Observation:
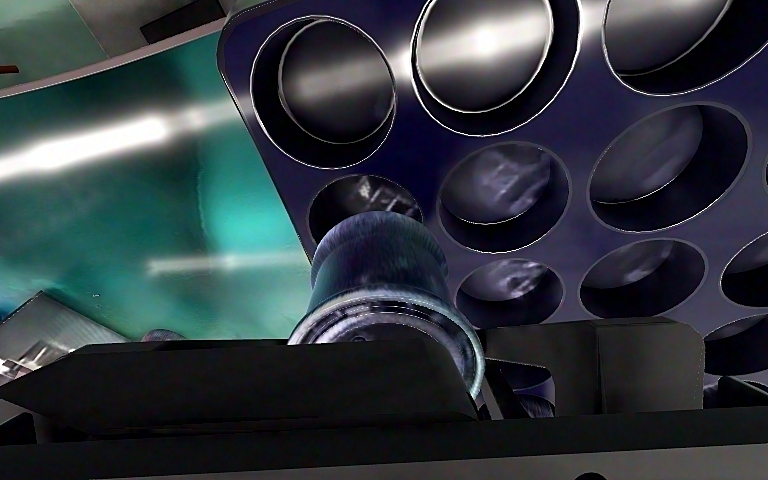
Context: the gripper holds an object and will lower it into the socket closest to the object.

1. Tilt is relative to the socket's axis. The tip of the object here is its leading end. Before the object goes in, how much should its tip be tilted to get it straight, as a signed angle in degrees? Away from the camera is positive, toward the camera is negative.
-10°
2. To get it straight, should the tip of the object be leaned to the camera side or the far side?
Lean it 10° to the camera side.
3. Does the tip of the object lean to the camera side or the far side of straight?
It leans to the far side, by 10°.
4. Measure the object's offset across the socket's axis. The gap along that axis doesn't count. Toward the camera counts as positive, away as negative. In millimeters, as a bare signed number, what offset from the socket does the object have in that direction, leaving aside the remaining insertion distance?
3
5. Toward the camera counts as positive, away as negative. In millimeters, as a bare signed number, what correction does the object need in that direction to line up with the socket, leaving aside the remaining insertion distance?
-3
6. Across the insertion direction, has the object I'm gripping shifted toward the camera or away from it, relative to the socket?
It has shifted toward the camera.
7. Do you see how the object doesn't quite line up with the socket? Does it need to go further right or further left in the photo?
It needs to go further left.
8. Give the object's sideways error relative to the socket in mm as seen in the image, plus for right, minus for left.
+13 mm
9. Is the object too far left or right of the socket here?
right
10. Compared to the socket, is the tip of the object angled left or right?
Left.
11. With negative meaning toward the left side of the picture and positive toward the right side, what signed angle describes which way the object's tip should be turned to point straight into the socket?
+5°
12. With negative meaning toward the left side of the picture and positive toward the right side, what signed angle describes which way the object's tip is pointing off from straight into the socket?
-5°
